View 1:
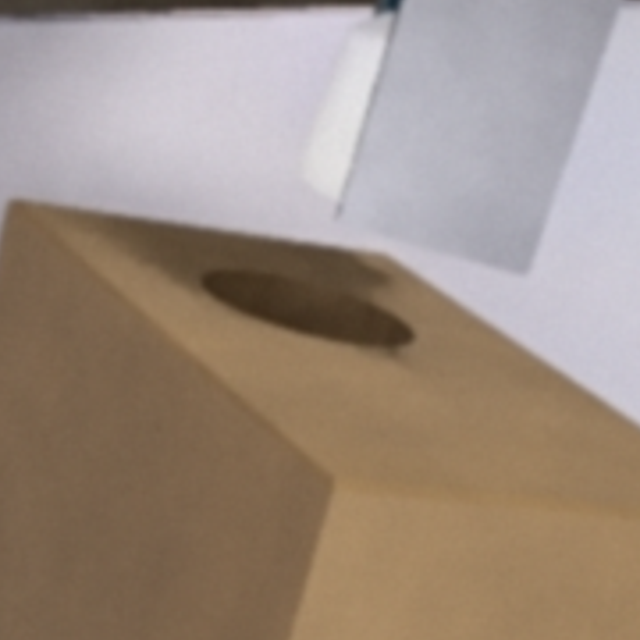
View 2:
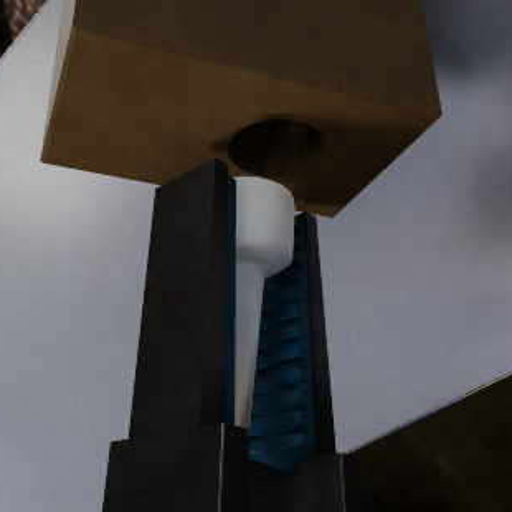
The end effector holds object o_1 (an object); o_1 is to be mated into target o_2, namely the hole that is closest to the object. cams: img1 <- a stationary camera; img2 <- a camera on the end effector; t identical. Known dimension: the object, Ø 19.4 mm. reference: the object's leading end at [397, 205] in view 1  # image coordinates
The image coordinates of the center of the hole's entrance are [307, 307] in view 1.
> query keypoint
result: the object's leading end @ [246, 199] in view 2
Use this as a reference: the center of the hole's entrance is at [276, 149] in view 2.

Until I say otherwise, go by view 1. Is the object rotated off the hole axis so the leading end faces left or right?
Left
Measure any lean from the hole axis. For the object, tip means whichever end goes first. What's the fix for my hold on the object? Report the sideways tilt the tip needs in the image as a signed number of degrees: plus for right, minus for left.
4°
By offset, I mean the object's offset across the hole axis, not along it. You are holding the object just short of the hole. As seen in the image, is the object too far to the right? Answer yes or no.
Yes
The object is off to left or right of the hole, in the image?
Right
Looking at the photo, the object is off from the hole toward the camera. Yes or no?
Yes
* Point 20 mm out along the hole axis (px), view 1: [366, 94]
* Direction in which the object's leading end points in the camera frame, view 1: [-0.31, 0.85, 0.43]
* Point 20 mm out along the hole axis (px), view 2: [280, 232]
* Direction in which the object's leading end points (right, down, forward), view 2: [0.08, -0.91, 0.41]
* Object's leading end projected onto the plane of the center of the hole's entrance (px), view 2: [246, 151]
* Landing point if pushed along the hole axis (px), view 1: [361, 331]
